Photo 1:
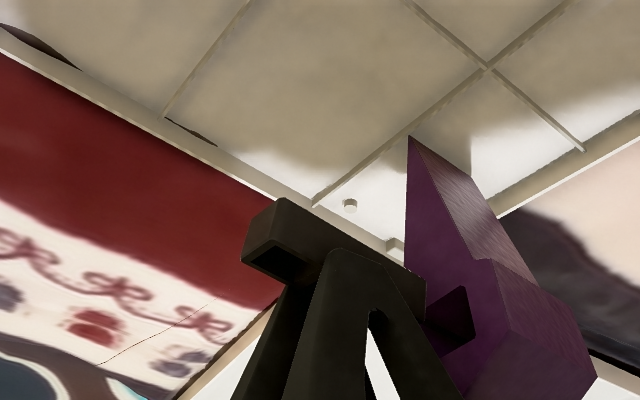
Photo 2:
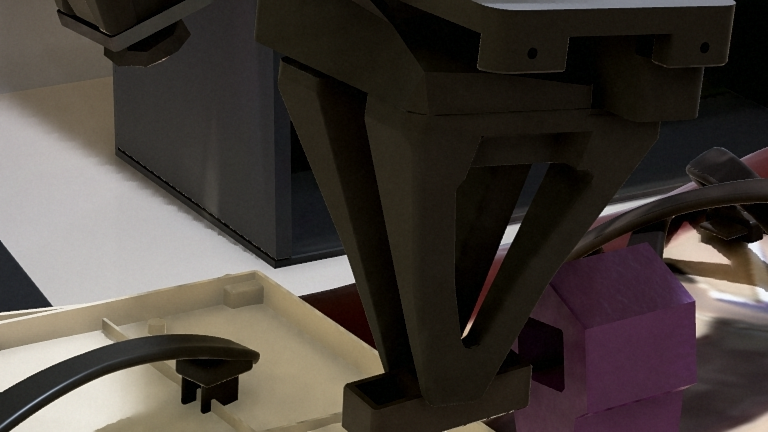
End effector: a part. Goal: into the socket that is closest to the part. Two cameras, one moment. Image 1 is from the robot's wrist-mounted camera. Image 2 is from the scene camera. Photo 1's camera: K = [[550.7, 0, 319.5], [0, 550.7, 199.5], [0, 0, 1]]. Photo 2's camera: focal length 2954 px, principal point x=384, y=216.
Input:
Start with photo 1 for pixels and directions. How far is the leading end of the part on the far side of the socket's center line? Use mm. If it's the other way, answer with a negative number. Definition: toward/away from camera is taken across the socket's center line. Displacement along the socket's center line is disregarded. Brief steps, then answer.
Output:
Photo 1: leading end at x=407, y=308, socket at x=442, y=325
Photo 2: leading end at x=515, y=373, socket at x=540, y=352
Let g be the gap along the axis, d the offset away from photo 1's camera, and s the offset downward in photo 1
s ≈ 0.1 mm
In photo 1 it looks 9.1 mm out along the axis: 0.76 g + 0.66 d = 9.1
In photo 2 it looks 3.2 mm across the axis (down is positive): 0.94 d - 0.34 s = 3.2
Solving: g = 9.0 mm, d = 3.4 mm
=> 3.4

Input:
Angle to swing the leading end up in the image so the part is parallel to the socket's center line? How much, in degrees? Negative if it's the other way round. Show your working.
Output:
Leading end at x=407, y=308
30 mm back along its center line: x=311, y=255
If it were straight, that would be at x=309, y=258
The difference has a component of 3.9 px up in the image
At about 4.49 px/mm, that's 3.9 / 4.49 = 0.9 mm
Its tail end leans asin(0.9 / 30) = 2° that way, so its leading end points down in the image
=> 2

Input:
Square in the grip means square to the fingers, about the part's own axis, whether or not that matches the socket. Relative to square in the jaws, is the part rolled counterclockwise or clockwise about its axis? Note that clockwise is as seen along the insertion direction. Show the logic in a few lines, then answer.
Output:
Across its leading end, its midline runs from x=406, y=330 to x=409, y=287
Square in the fingers, that would run from x=408, y=329 to x=406, y=289
So it's rolled about 8° clockwise
=> clockwise

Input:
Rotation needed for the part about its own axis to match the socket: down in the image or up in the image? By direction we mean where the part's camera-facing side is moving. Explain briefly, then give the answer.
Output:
Across its leading end, its midline runs from x=406, y=330 to x=409, y=287
Matched to the socket, that would run from x=409, y=328 to x=405, y=289
So it's rolled about 12° down in the image
=> up

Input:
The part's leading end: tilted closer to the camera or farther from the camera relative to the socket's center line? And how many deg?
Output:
0 degrees
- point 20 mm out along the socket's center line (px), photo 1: x=381, y=295
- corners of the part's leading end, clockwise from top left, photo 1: x=390, y=296, x=429, y=279, x=427, y=322, x=386, y=337
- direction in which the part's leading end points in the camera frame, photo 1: [0.78, 0.48, 0.40]
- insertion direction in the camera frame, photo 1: [0.79, 0.45, 0.41]
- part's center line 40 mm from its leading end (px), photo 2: x=371, y=415
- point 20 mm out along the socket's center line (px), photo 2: x=471, y=371
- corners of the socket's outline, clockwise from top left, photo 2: x=516, y=311, x=563, y=330, x=564, y=394, x=518, y=374
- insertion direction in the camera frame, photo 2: [0.83, -0.19, 0.52]
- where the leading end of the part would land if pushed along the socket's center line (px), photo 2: x=547, y=365
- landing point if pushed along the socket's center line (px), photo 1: x=434, y=321

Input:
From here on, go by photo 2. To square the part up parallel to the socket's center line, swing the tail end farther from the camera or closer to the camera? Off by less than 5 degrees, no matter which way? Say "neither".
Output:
neither

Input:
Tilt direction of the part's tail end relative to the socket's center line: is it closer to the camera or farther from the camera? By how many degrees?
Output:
farther, 1 degree
